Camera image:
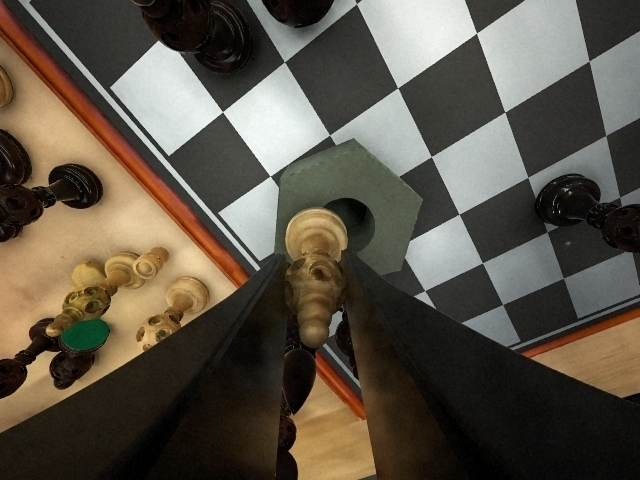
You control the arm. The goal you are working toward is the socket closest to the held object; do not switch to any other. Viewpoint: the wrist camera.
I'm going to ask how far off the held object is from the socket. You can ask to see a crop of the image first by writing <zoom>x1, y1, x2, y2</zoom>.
<zoom>190, 110, 430, 350</zoom>
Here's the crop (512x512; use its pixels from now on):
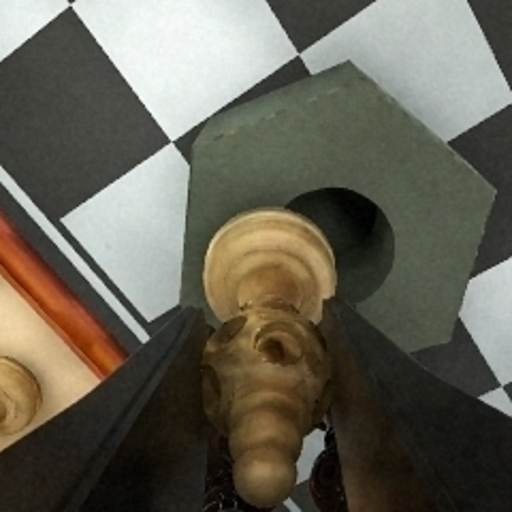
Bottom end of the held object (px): x=271, y=266
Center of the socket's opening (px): x=330, y=251
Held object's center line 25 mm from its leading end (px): x=268, y=323
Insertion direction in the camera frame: [0.02, -0.43, 0.90]
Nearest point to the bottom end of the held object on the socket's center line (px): x=331, y=259
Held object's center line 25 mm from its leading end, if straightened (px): x=267, y=323
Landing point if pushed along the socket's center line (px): x=271, y=258
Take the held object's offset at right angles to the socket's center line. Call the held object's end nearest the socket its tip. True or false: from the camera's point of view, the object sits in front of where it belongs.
False
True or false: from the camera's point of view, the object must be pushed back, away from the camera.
False
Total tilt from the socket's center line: 1°
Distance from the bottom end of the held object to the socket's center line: 13.2 mm
